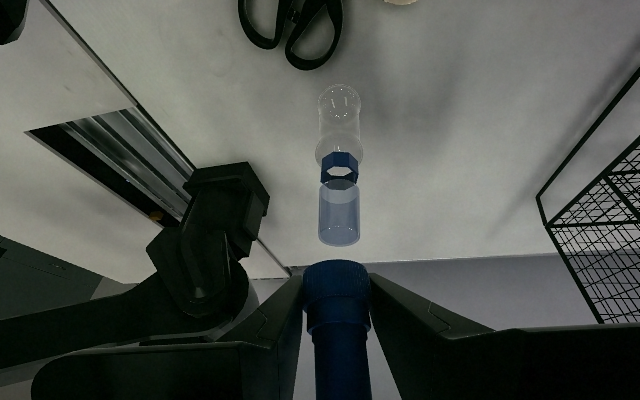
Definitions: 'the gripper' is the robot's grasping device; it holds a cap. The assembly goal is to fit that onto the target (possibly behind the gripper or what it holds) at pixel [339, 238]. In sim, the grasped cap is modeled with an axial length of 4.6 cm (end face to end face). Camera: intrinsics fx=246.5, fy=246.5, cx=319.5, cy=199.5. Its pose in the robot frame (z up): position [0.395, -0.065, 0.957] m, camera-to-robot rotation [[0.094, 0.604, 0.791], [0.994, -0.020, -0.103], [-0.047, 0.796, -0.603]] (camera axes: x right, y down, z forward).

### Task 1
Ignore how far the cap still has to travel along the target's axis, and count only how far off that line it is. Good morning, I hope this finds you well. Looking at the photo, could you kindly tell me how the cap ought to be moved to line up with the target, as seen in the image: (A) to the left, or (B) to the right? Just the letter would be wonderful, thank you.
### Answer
B

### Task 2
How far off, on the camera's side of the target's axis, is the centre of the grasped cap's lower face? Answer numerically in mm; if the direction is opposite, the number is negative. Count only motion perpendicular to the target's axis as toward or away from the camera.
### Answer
3

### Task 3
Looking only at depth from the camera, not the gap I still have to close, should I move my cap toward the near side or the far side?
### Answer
Toward the far side.

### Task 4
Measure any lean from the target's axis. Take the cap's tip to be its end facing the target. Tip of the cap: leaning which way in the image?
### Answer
Left

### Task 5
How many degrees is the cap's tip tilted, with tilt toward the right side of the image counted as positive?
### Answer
-5°

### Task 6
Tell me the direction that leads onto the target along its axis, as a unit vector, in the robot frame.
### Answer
[0.00, 0.00, -1.00]

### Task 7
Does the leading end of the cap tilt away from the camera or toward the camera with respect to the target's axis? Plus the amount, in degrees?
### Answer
Away, 5°

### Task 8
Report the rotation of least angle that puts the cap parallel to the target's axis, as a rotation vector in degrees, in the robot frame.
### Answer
[5, 5, 0]

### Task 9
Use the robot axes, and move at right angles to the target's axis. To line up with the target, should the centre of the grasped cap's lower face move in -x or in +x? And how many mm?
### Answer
+x, 3 mm

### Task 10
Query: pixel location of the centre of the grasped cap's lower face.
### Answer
(334, 274)

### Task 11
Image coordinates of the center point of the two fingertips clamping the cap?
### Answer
(328, 285)

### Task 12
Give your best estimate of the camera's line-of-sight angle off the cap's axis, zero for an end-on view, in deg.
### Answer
65°

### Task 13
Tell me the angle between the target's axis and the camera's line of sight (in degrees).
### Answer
62°

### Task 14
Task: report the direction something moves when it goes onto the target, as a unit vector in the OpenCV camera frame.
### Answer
[0.05, -0.80, 0.60]

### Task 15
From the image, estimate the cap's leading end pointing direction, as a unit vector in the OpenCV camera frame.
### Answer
[-0.03, -0.74, 0.67]

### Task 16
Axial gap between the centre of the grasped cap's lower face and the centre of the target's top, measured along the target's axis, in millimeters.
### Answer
19 mm

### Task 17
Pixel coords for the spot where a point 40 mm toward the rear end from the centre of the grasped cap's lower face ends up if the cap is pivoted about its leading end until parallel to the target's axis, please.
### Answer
(333, 393)

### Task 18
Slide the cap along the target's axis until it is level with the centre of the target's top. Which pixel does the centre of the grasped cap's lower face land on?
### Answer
(335, 234)
